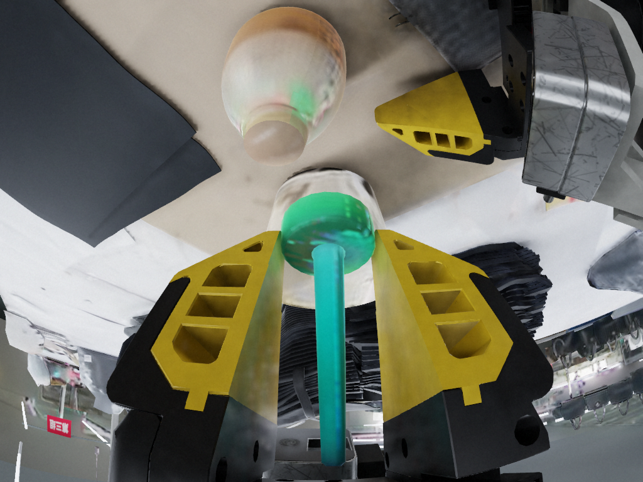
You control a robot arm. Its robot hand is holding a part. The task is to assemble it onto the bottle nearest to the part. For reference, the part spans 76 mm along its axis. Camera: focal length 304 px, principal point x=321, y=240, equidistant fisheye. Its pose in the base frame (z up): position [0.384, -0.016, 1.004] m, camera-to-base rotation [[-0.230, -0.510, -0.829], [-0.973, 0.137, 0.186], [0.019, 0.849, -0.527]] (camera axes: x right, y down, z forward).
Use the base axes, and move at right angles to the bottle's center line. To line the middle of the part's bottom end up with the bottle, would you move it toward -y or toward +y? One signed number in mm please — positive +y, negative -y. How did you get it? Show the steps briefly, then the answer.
Move to the right ≈ -20.8 mm, along [-0.31, -0.95, 0.00]
Move away from the viewer ≈ -9.1 mm, along [-0.95, 0.31, 0.00]
y: -20.8 × -0.95 + -9.1 × 0.31 = 16.9 mm
Answer: 16.9
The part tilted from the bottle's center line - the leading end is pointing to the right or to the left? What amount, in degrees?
0°
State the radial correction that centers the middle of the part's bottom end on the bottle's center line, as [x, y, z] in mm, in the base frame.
[15.1, 17.0, 0.0]
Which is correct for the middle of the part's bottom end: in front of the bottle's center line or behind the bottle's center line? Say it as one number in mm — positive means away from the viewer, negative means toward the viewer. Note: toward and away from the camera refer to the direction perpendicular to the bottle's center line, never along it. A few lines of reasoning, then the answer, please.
Leading end at x=327, y=225, bottle at x=273, y=144
Gap along the axis ≈ 31.4 mm
Pushed straight on, it lands at x=324, y=163
Its miss has a component of 16.7 px away from the viewer
Scale that way ≈ 1.83 px/mm
Offset = 16.7 / 1.83 = 9.1 mm
Answer: 9.1
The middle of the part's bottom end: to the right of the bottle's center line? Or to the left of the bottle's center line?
right
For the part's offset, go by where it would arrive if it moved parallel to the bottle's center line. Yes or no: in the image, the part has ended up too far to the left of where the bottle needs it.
No
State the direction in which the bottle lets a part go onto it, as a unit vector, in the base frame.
[0.00, 0.00, -1.00]
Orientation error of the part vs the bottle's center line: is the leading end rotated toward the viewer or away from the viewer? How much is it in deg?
away, 9°
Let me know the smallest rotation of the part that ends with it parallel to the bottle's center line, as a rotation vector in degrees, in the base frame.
[-2, -9, 0]
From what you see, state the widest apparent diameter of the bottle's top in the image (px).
62 px
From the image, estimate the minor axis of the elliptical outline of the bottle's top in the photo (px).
47 px
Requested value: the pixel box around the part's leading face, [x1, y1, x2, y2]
[281, 190, 372, 253]
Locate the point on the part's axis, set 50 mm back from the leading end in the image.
x=333, y=365
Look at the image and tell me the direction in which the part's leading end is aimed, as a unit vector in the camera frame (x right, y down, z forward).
[-0.02, -0.76, 0.65]
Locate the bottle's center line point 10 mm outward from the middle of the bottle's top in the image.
x=271, y=162
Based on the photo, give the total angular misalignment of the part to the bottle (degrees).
9°
